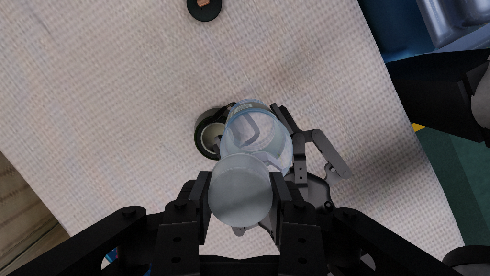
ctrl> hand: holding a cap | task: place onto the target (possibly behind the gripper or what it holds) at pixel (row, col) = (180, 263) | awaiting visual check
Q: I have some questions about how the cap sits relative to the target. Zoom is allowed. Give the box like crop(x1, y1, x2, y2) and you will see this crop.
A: crop(120, 80, 280, 240)
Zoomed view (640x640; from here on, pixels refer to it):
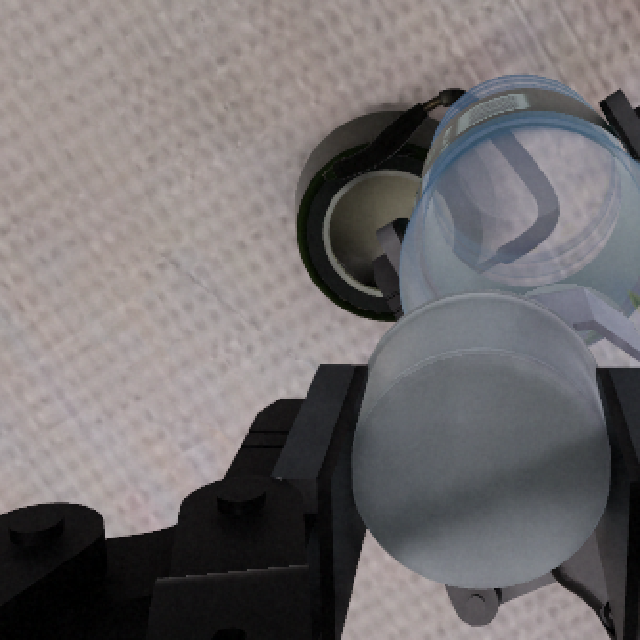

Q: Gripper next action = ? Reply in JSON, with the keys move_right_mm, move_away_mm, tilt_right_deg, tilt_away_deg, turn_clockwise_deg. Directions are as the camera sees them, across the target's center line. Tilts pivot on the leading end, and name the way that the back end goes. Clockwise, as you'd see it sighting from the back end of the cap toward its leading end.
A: {"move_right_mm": 13.2, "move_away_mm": 7.7, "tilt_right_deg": 0, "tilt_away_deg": -1, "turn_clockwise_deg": 0}
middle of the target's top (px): (572, 402)
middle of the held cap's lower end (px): (482, 405)
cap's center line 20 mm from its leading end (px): (481, 470)
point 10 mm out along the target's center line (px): (577, 428)
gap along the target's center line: 15.9 mm
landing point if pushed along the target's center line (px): (482, 364)
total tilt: 1 degree
